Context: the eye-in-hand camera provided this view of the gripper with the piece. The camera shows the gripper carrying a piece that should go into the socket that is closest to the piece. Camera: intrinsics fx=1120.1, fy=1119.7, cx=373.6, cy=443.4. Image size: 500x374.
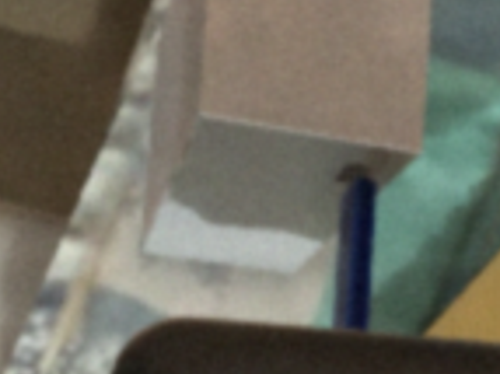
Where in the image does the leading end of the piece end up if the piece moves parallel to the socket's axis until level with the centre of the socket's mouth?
[359, 177]
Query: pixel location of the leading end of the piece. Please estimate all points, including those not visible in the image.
[359, 187]
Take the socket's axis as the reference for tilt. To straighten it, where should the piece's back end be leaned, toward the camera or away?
It should be leaned away from the camera.
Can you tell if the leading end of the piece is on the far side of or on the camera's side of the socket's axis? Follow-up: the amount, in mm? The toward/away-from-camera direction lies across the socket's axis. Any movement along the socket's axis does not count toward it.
far side, 2 mm
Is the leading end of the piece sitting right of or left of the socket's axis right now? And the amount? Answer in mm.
0 mm
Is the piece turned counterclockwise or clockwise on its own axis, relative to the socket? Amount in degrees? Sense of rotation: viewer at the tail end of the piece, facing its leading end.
Hard to tell from this view: somewhere between 10° clockwise and 26° counterclockwise. I'd look again from closer, or from another side.
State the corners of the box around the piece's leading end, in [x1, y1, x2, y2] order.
[340, 175, 378, 199]
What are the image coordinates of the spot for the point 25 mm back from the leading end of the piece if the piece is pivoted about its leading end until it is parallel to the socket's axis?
[350, 313]
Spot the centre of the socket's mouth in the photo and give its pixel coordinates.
[358, 174]
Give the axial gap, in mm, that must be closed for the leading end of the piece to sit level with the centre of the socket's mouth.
2 mm
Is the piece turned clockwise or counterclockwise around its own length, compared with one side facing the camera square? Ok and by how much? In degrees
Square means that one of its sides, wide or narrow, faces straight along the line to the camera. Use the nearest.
Unclear from this view: somewhere between 25° clockwise and 11° counterclockwise. A closer look or another angle would help.
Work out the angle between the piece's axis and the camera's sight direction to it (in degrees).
63°
